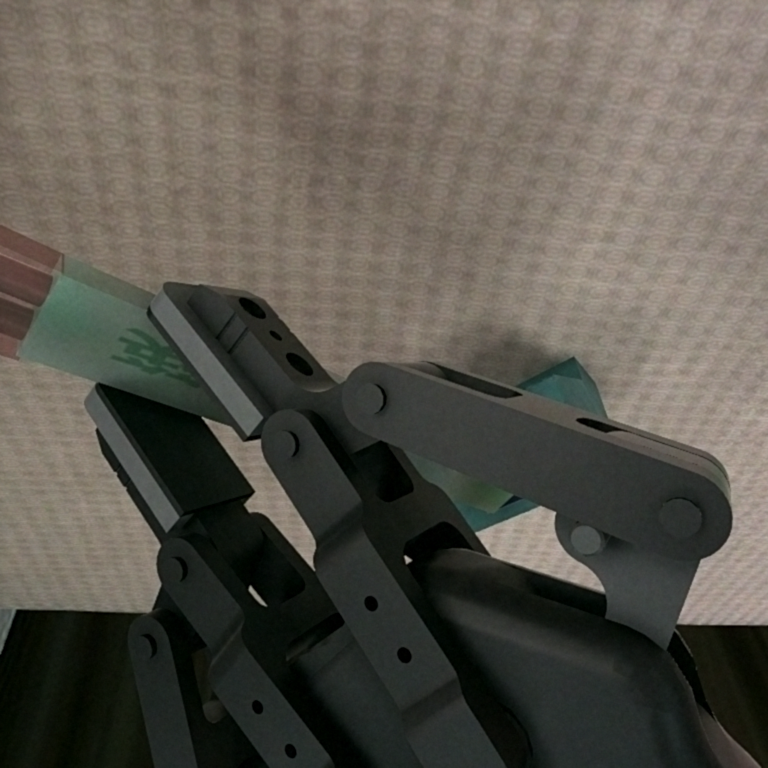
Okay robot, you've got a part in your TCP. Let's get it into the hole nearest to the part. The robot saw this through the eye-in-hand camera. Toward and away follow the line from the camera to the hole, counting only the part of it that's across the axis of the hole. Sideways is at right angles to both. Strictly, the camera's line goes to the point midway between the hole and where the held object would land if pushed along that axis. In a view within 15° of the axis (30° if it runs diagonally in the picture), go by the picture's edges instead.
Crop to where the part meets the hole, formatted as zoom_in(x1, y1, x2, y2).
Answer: zoom_in(460, 430, 590, 560)
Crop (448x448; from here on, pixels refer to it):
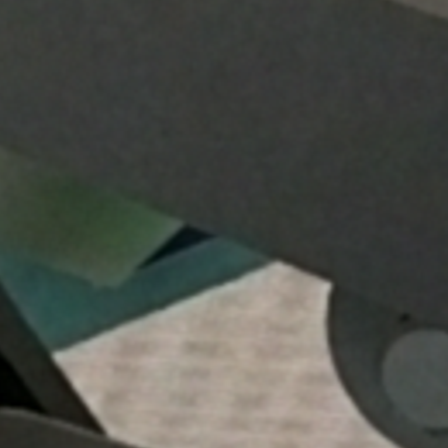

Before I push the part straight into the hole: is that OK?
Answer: No. Swing the part's back end 22 degrees down in the image and 11 degrees towards the camera, pivoting on its leading end. Turn it 18 degrees clockwise, as seen from its back end. Shift the part 2 mm down in the image and 1 mm away from the camera. Then guide it straight in.
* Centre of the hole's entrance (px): (178, 206)
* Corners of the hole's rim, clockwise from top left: (68, 208), (257, 125), (293, 204), (101, 285)
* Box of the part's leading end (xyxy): [82, 92, 265, 288]
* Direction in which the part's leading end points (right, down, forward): [0.71, 0.32, 0.63]
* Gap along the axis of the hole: 3 mm
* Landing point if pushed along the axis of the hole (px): (180, 188)
